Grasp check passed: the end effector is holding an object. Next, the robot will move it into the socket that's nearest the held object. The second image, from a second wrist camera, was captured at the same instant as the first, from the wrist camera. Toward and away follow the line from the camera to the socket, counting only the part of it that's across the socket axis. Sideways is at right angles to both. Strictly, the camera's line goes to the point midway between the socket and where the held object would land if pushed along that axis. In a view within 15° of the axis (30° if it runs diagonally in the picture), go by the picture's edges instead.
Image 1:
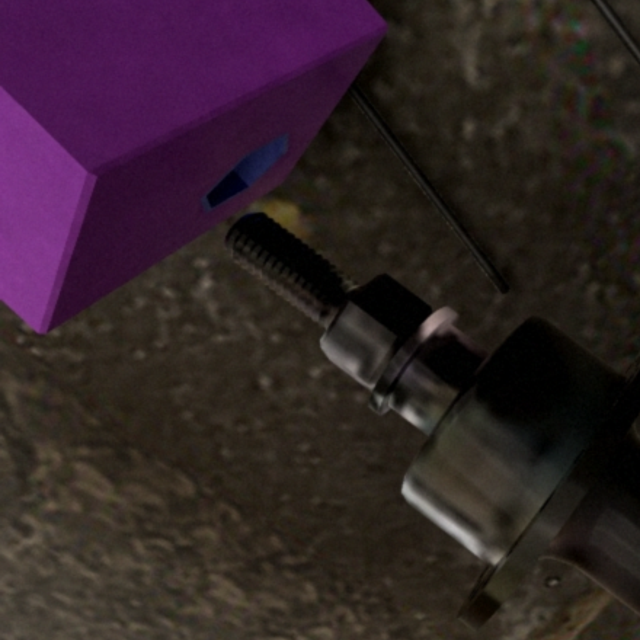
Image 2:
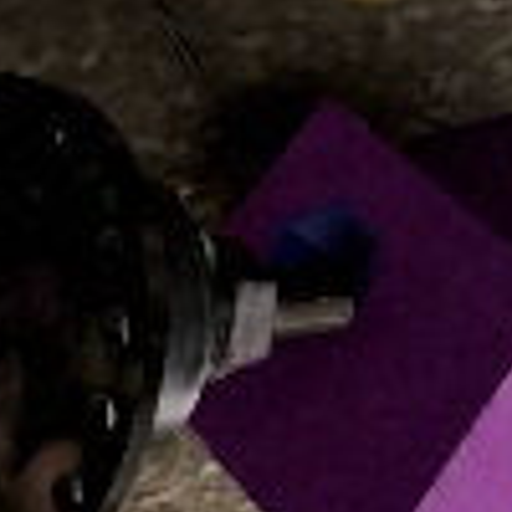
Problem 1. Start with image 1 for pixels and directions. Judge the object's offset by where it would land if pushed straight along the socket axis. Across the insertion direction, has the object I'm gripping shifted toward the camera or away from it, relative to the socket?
It has shifted toward the camera.
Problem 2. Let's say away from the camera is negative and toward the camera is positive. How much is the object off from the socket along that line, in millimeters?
+6 mm
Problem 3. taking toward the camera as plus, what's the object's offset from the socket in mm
+6 mm
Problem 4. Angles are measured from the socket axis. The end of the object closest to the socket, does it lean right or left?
It leans left.
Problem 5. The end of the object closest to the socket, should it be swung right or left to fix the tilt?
It should be swung right.
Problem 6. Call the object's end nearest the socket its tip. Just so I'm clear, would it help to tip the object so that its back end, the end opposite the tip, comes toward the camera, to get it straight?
No
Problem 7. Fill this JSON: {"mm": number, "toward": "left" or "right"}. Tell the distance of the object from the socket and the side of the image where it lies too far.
{"mm": 6, "toward": "left"}
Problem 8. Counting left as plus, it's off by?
6 mm
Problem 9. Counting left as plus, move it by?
-6 mm
